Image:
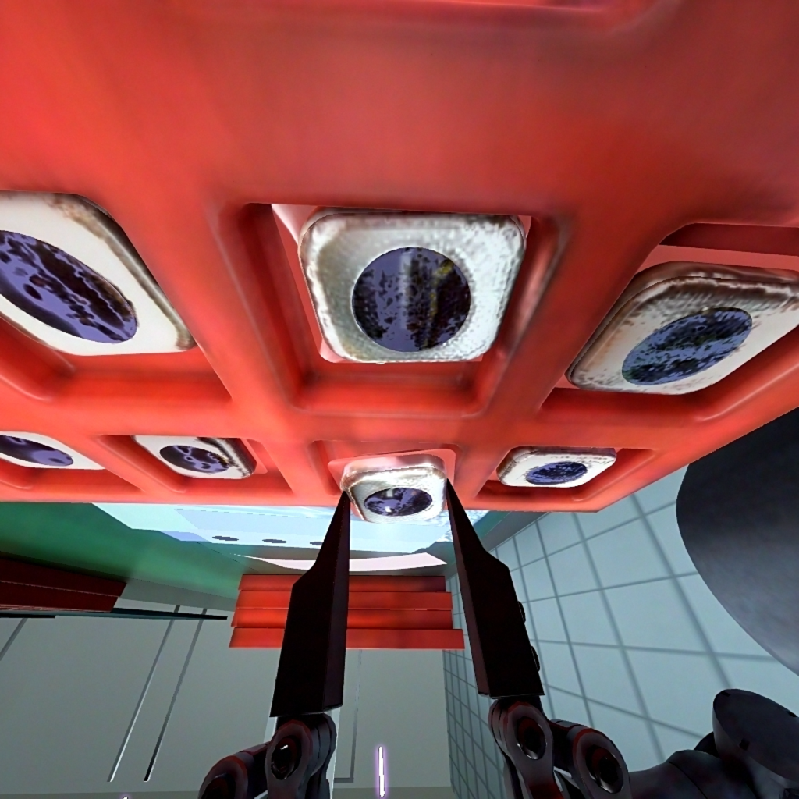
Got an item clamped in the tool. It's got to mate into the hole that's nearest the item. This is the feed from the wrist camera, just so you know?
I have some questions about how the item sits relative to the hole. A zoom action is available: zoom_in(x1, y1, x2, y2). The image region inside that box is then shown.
zoom_in(230, 310, 580, 660)
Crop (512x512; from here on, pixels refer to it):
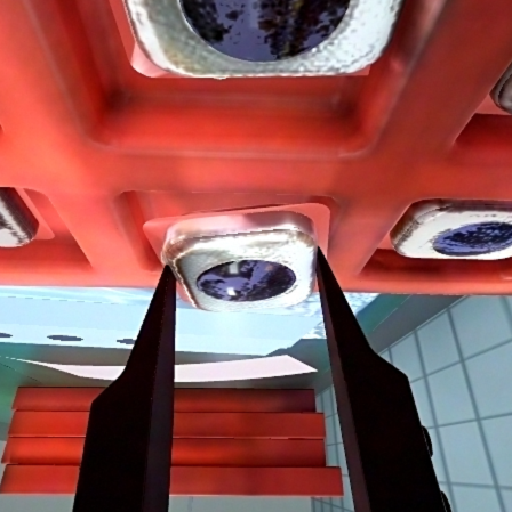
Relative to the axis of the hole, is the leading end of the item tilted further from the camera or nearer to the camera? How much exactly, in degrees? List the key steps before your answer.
If it were straight, the item would be seen about 67° from end-on
It's seen about 62° from end-on
Its rear end leans 67 - 62 = 5° nearer to the camera, so its leading end points further from the camera
Answer: 5° further
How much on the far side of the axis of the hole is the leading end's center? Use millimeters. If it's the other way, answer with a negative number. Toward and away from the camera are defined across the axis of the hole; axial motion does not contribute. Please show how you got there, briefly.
Leading end at (244, 247), hole at (227, 242)
Gap along the axis ≈ 5.6 mm
Pushed straight in, it lands at (244, 229)
Its miss has a component of 13.2 px nearer to the camera
Scale that way ≈ 1.43 px/mm
Offset = 13.2 / 1.43 = 9.2 mm
Answer: -9.2
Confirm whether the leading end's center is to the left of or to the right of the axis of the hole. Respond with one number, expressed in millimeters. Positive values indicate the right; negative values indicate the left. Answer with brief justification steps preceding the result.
Leading end at (244, 247), hole at (227, 242)
Gap along the axis ≈ 5.6 mm
Pushed straight in, it lands at (244, 229)
Its miss has a component of 16.8 px to the right
Scale that way ≈ 3.38 px/mm
Offset = 16.8 / 3.38 = 5.0 mm
Answer: 5.0
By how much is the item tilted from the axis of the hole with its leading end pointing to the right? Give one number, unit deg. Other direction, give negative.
-3
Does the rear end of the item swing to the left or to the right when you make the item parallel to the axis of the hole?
left
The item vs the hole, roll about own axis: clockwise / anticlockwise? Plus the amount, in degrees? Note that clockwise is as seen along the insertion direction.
9° anticlockwise
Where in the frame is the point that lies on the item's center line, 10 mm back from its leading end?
(246, 282)
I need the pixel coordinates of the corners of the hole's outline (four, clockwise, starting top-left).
(110, 190), (345, 197), (307, 277), (143, 273)
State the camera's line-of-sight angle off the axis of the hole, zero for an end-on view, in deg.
66
